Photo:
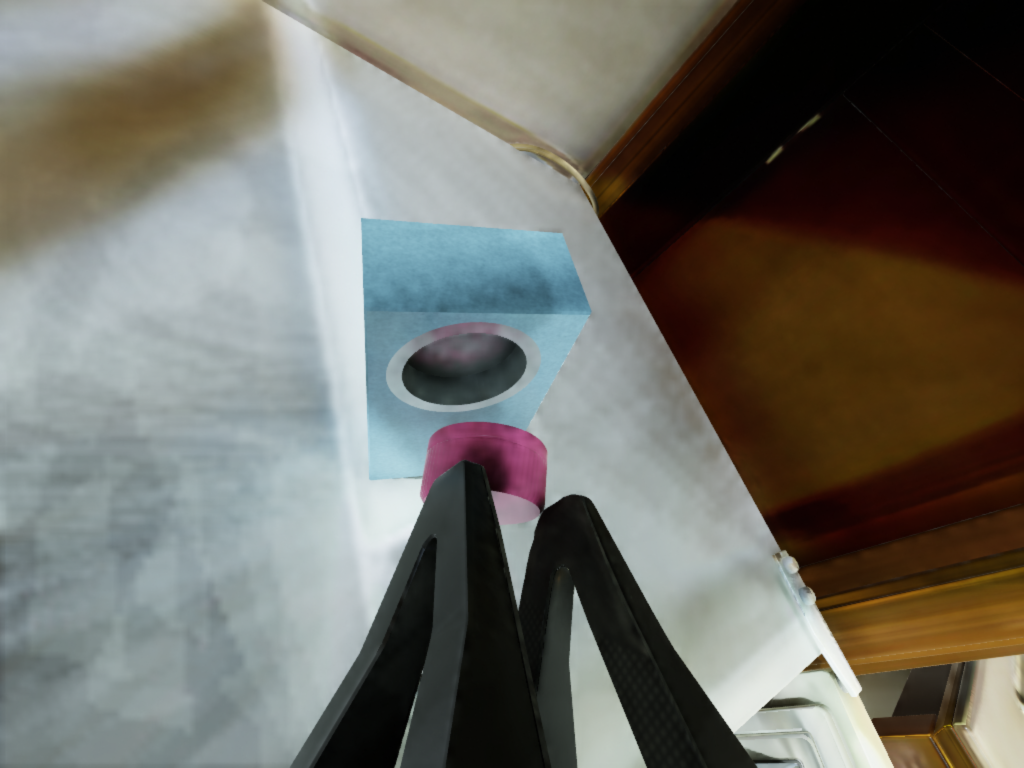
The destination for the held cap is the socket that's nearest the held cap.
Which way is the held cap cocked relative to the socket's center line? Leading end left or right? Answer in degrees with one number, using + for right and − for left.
15

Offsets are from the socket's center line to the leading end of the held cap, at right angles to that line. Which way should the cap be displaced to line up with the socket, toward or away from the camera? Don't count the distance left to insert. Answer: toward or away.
toward

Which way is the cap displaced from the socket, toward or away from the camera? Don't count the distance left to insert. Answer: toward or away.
away
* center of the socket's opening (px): x=465, y=373
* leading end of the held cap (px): x=488, y=448
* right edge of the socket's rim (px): x=526, y=362
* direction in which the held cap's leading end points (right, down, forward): [0.07, -0.85, 0.53]
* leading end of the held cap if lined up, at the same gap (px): x=474, y=426
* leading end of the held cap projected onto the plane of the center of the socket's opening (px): x=479, y=398
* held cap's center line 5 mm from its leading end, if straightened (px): x=491, y=465
